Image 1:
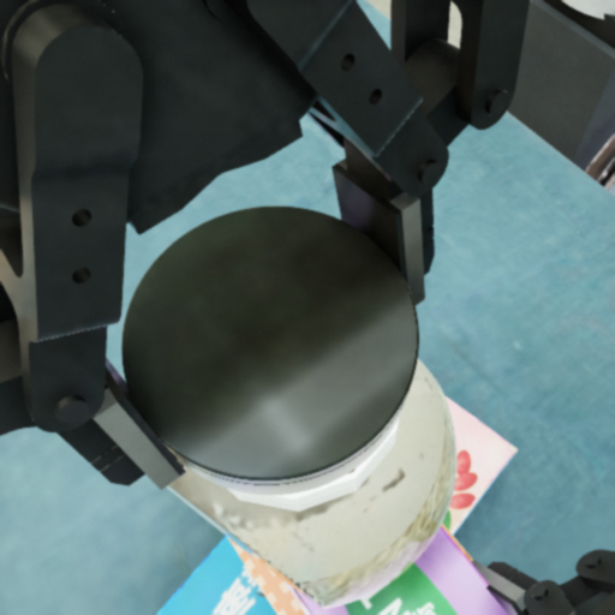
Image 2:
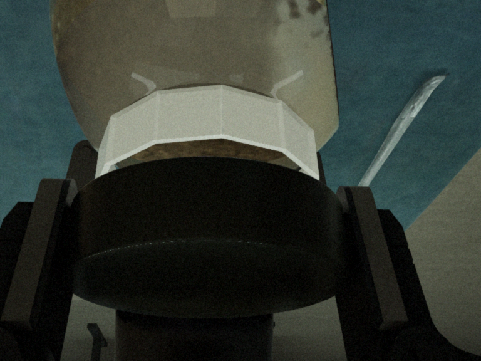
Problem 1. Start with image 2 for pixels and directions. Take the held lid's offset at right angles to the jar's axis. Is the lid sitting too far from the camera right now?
No

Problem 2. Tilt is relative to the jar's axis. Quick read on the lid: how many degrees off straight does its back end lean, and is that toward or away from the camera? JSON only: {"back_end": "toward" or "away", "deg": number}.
{"back_end": "away", "deg": 4}

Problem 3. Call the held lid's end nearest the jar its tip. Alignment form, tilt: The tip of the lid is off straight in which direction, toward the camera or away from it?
The tip is off straight by 4° toward the camera.

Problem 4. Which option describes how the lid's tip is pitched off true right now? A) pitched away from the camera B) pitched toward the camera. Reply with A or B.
B
